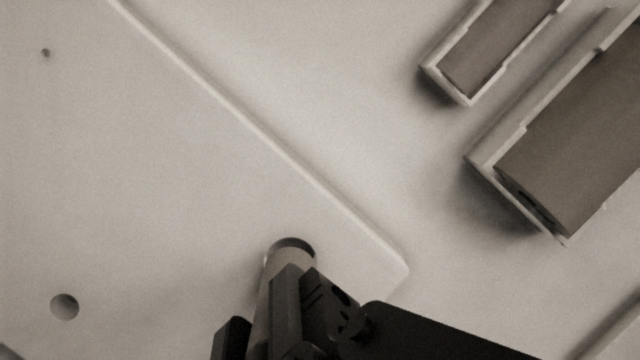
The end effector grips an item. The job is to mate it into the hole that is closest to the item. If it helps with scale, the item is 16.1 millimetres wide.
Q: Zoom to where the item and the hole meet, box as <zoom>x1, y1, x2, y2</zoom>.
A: <zoom>230, 200, 340, 310</zoom>
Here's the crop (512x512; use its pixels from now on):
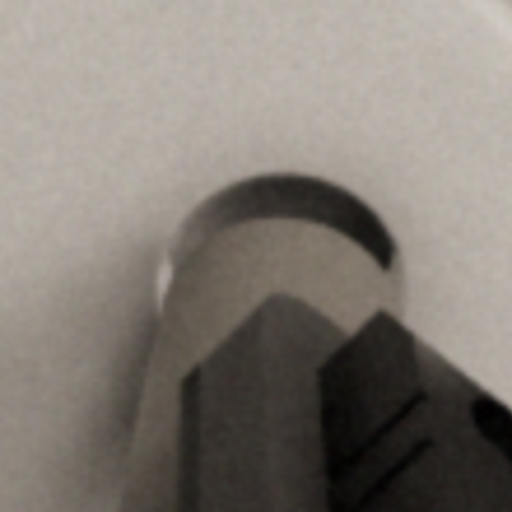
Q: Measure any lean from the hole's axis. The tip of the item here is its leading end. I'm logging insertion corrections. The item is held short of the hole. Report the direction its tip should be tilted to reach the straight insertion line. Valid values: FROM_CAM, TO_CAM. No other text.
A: FROM_CAM
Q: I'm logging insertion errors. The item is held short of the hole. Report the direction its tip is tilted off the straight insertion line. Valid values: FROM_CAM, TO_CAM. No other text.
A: TO_CAM
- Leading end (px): (281, 323)
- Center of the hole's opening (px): (281, 294)
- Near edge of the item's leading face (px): (278, 214)
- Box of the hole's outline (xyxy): [158, 176, 404, 409]
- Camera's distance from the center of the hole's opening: 20.0 cm
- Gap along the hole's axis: 5.1 mm
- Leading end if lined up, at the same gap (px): (282, 319)
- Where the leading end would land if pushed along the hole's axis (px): (281, 298)
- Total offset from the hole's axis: 0.3 mm
